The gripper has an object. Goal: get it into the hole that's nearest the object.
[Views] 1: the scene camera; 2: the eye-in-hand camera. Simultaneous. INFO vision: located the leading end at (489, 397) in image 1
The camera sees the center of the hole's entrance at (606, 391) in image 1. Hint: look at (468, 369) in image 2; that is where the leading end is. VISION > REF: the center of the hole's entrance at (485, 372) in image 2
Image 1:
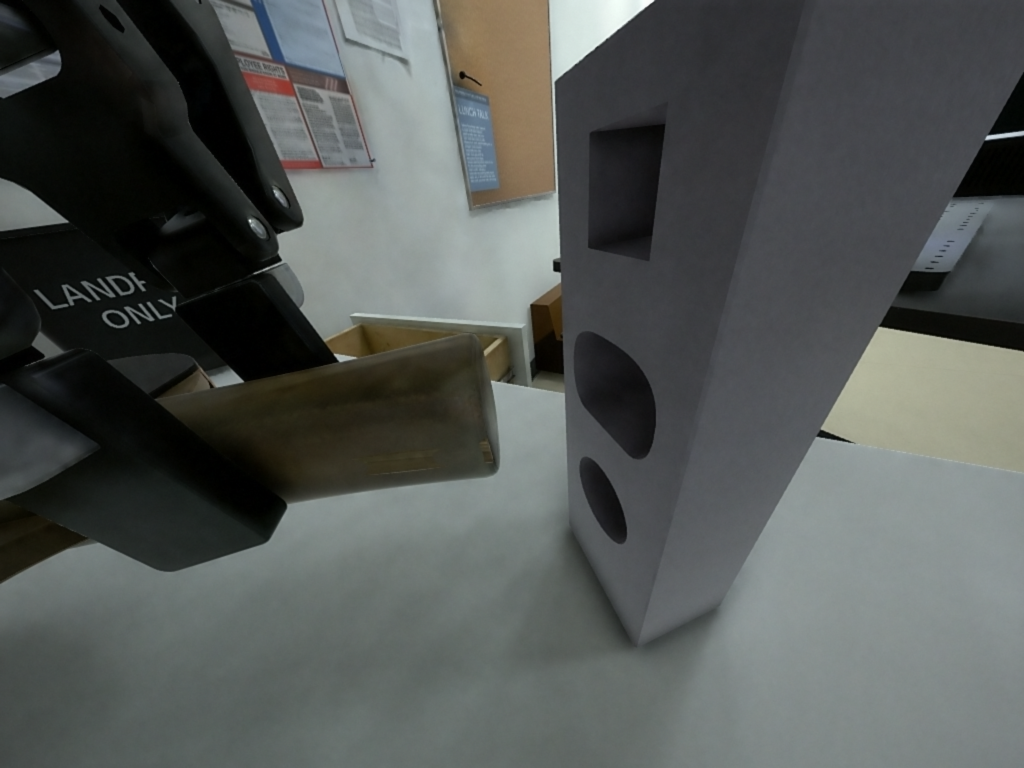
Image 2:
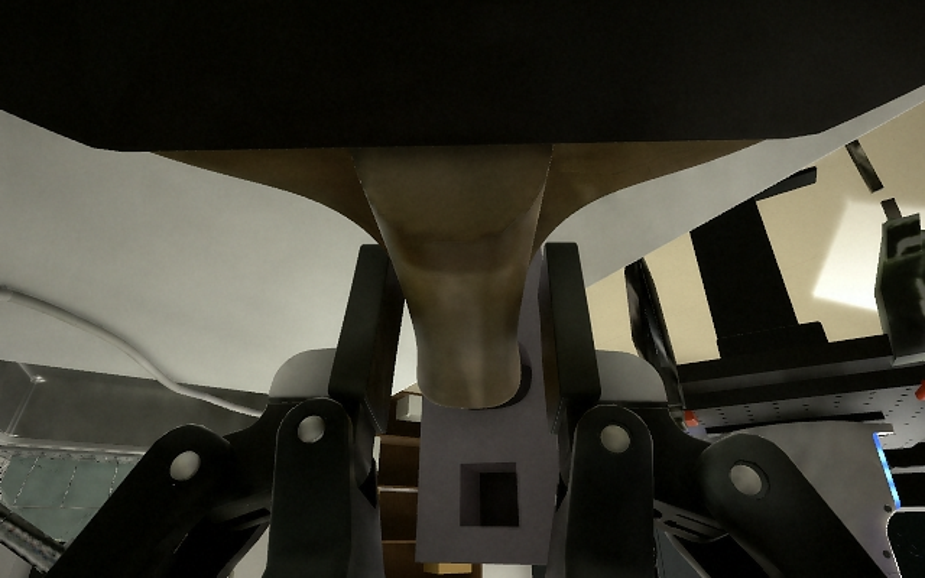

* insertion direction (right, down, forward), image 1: [0.94, -0.26, 0.20]
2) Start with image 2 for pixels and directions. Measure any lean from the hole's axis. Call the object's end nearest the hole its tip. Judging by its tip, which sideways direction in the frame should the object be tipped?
Right
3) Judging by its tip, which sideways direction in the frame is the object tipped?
Left
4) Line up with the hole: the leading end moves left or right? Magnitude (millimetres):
left, 0.3 mm
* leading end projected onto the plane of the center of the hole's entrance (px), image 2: (487, 392)
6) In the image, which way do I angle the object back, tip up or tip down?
Tip up
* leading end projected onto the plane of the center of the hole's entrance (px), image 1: (607, 364)
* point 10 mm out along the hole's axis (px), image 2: (480, 364)
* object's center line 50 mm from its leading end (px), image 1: (272, 440)
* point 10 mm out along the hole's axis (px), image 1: (571, 402)
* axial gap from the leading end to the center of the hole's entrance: 29.9 mm
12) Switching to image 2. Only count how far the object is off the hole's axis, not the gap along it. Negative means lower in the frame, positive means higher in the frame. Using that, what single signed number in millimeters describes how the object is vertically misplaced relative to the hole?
-8.1 mm
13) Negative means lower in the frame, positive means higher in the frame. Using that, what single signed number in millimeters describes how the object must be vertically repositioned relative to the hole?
+8.1 mm
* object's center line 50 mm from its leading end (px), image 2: (464, 295)
